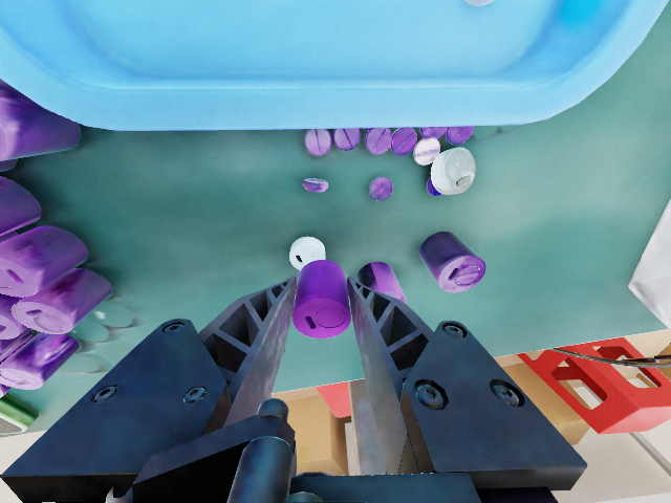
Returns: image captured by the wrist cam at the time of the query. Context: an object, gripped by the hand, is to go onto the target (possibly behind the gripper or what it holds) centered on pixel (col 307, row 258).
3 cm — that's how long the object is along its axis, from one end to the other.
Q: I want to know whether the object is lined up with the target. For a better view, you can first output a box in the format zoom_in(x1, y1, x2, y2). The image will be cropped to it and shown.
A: zoom_in(270, 230, 380, 340)
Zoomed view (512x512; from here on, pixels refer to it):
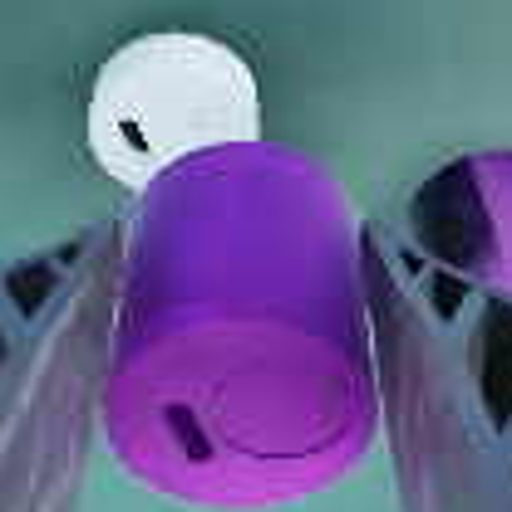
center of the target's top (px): (174,133)
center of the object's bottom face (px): (242,229)
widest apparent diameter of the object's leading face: 222 px
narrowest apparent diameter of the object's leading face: 171 px
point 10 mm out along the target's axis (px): (171,176)
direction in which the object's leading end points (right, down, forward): [-0.05, -0.53, 0.84]
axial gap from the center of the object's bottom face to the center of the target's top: 18 mm
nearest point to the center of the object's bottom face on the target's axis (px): (168,216)
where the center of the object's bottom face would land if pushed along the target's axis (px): (240,146)
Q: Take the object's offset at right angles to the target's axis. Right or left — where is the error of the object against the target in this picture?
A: Right
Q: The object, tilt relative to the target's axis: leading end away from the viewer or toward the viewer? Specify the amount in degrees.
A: away, 0.2 deg
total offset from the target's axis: 9 mm
